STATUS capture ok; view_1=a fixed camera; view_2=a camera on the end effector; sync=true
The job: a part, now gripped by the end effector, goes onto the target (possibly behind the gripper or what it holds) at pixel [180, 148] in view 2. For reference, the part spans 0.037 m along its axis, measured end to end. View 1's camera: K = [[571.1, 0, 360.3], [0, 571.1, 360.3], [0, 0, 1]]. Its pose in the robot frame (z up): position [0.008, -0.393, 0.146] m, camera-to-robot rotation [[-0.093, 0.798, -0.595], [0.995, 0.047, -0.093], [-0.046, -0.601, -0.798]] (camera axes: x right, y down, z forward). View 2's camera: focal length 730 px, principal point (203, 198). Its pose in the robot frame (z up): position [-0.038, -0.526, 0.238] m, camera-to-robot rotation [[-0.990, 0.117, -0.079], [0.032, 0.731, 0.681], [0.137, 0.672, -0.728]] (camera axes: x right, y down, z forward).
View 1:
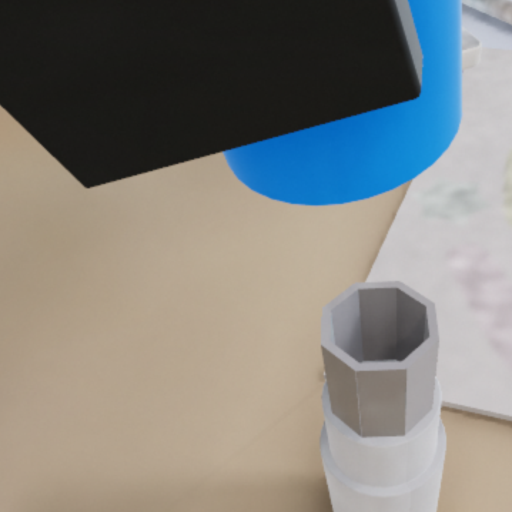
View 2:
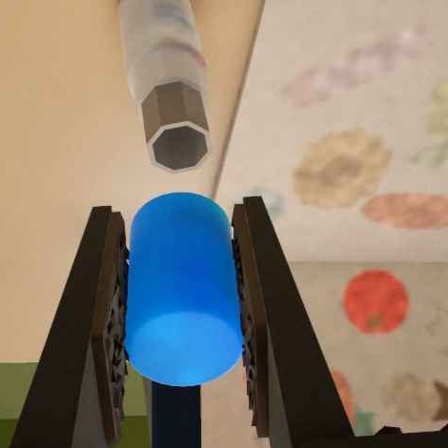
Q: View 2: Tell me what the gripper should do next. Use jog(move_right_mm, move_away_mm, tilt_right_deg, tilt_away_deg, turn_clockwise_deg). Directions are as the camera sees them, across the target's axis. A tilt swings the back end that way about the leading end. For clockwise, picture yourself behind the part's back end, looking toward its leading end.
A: jog(3.5, 3.1, 4, 6, 0)
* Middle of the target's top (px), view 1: (379, 323)
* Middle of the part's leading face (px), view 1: (341, 122)
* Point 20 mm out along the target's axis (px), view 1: (375, 218)
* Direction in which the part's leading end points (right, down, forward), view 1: [0.16, 0.53, 0.83]
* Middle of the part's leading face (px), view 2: (180, 231)
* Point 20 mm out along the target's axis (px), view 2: (189, 196)
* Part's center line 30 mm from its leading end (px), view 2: (184, 323)
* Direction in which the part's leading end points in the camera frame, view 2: [-0.05, -0.60, 0.80]
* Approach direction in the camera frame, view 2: [-0.14, -0.67, 0.73]
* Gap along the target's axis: 35 mm
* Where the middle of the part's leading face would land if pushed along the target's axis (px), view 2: (166, 141)
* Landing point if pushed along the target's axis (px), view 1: (358, 341)
